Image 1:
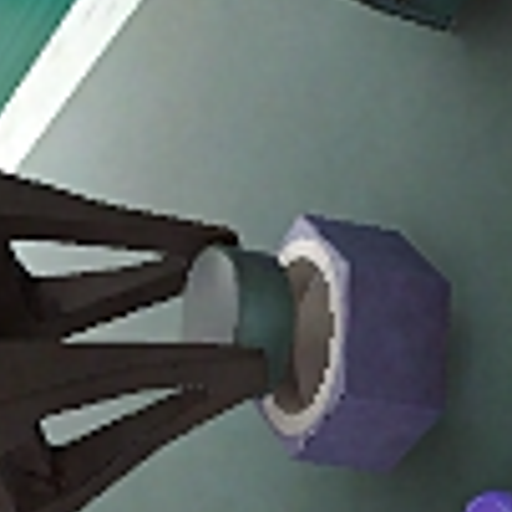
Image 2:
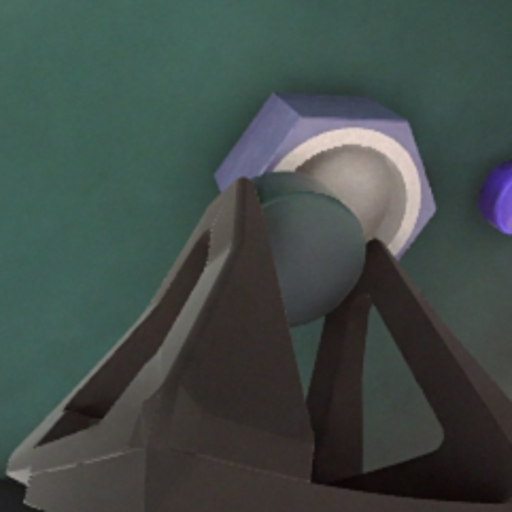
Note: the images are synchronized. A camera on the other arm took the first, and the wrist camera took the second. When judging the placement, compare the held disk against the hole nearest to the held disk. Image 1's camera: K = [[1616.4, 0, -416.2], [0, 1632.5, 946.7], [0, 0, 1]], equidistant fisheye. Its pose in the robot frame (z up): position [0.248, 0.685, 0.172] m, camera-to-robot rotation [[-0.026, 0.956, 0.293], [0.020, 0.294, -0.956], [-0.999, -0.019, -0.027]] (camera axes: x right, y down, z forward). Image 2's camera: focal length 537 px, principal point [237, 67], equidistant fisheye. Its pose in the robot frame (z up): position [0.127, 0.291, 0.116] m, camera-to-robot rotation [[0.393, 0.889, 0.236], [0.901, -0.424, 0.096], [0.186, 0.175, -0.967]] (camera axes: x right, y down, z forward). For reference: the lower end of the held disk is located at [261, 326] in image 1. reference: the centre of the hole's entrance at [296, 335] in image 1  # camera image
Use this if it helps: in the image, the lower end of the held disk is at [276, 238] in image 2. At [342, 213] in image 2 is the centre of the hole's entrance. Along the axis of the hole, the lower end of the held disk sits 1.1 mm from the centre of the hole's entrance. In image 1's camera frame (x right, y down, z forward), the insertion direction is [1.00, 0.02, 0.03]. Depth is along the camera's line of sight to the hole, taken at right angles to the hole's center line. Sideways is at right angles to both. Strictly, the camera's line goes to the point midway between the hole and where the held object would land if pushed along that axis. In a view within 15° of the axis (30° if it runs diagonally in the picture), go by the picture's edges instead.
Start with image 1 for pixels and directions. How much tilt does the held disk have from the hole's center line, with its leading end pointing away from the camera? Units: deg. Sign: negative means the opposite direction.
1
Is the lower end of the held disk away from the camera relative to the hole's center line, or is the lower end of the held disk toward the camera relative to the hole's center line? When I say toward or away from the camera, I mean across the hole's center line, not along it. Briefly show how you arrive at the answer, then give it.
Image 1: leading end at [261, 326], hole at [296, 335]
Image 2: leading end at [276, 238], hole at [342, 213]
Let g be the gap along the axis, d the offset away from image 1's camera, and s the offset downward in image 1
s ≈ -1.0 mm
In image 1 it looks 9.2 mm out along the axis: 0.9 g + 0.43 d = 9.2
In image 2 it looks -17.2 mm across the axis (right is positive): -0.93 d - 0.38 s = -17.2
Solving: g = 1.2 mm, d = 18.9 mm
Answer: away
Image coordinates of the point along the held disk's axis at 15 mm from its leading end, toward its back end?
[208, 319]
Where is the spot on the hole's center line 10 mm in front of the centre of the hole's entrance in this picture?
[260, 330]
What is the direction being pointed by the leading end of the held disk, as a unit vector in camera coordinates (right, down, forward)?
[1.00, 0.02, 0.04]
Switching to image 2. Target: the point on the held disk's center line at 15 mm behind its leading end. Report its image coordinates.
[292, 266]
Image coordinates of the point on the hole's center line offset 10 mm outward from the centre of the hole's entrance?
[356, 230]
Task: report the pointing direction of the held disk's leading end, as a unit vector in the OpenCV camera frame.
[-0.20, -0.16, 0.97]
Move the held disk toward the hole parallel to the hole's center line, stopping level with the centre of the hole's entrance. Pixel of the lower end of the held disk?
[275, 236]
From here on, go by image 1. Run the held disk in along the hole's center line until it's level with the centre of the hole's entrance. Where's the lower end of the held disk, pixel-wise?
[265, 327]
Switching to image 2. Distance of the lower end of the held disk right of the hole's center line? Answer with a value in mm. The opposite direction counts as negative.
-18.0
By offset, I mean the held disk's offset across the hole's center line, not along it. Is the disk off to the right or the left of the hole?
It's off to the left.
